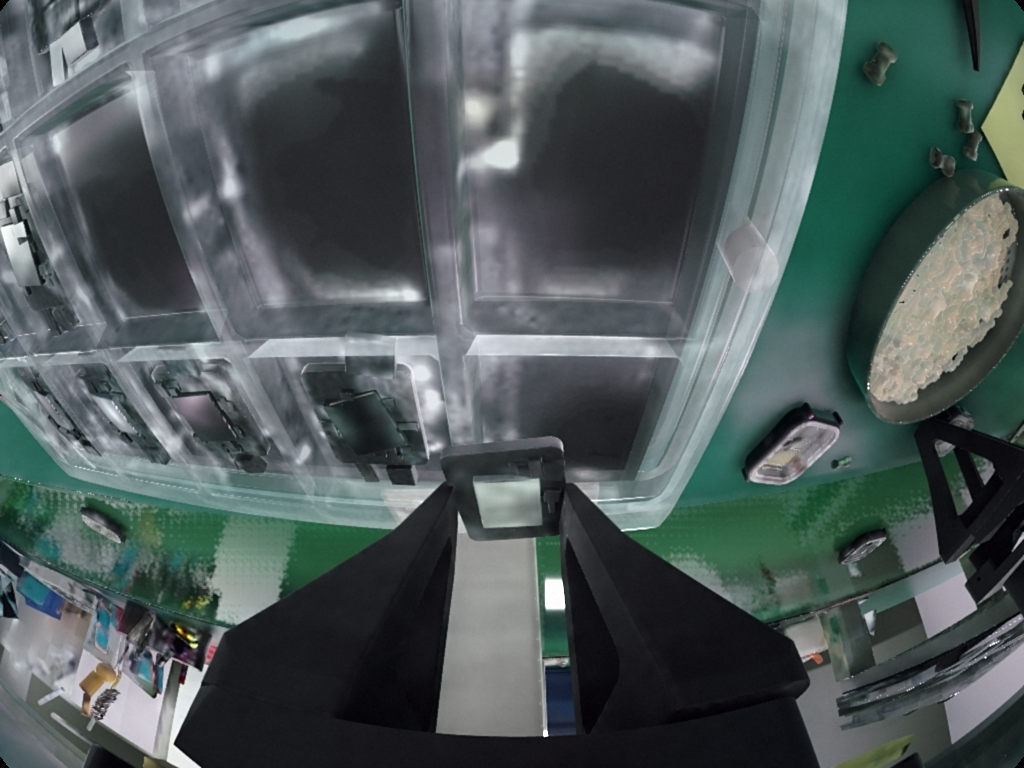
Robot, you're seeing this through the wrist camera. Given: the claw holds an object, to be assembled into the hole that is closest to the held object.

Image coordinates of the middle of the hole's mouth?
(565, 453)

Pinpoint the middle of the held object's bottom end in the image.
(510, 491)

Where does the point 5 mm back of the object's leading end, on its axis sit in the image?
(510, 506)

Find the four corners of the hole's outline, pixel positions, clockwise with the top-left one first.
(468, 356), (685, 359), (624, 512), (481, 515)

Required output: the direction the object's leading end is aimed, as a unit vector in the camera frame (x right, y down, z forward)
[0.00, -0.62, 0.79]

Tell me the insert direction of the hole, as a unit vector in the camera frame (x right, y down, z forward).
[-0.01, -0.69, 0.72]

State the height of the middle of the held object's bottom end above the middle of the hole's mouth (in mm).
5

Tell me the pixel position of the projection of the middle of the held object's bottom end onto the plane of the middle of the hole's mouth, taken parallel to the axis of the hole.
(510, 475)

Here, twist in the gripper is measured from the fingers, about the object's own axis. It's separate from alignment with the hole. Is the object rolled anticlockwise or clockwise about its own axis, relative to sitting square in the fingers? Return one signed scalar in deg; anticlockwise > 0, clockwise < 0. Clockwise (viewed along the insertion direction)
+9

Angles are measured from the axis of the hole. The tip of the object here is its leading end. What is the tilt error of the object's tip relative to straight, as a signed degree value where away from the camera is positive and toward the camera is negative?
+6°

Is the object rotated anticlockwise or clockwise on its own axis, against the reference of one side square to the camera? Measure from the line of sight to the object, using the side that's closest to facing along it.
Anticlockwise

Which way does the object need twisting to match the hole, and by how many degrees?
Clockwise, 9°

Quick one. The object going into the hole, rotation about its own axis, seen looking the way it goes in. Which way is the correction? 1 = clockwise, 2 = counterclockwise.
1

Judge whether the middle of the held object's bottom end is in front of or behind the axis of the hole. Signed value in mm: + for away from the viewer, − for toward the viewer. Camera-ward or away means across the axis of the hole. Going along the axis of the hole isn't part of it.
+8

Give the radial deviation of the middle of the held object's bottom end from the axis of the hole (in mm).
17
